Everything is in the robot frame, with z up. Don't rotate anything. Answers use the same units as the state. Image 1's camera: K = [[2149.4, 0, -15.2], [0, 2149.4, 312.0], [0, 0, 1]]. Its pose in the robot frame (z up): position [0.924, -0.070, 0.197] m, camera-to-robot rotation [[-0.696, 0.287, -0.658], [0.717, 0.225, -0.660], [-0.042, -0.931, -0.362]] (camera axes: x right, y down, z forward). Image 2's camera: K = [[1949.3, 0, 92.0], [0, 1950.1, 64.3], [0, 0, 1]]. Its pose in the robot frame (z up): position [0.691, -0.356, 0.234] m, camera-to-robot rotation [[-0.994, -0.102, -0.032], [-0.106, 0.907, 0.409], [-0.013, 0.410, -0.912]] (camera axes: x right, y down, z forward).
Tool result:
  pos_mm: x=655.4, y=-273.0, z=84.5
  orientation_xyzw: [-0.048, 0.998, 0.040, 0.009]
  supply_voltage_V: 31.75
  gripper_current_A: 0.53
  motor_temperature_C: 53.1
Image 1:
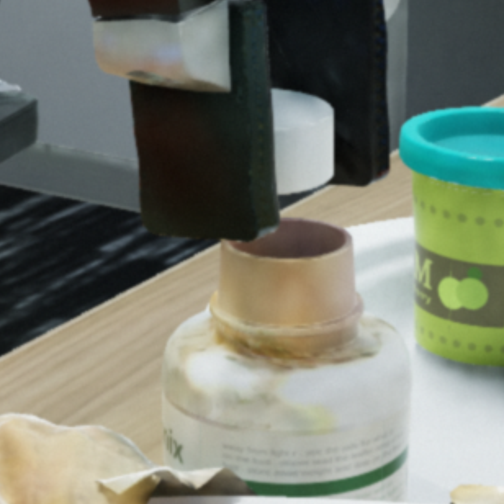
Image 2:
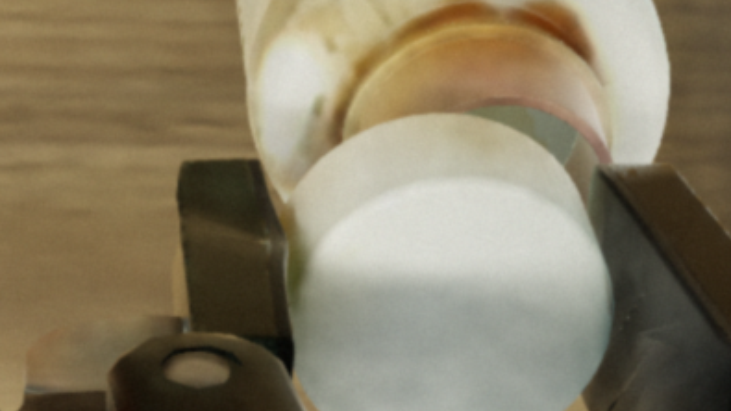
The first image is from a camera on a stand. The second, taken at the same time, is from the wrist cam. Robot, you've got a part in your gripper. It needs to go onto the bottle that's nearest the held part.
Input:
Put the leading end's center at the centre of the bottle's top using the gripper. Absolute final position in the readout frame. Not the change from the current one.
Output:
x=646.8, y=-271.7, z=71.3
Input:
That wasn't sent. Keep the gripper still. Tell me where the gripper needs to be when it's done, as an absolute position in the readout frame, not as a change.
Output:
x=655.4, y=-273.0, z=84.5
